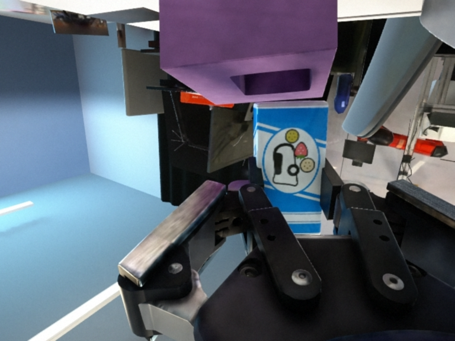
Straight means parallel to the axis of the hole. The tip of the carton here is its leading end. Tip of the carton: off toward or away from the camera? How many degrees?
Toward, 13°
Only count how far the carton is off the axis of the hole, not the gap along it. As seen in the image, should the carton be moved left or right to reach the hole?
Left
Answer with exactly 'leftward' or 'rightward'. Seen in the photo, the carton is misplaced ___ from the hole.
rightward
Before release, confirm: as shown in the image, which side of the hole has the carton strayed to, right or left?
Right
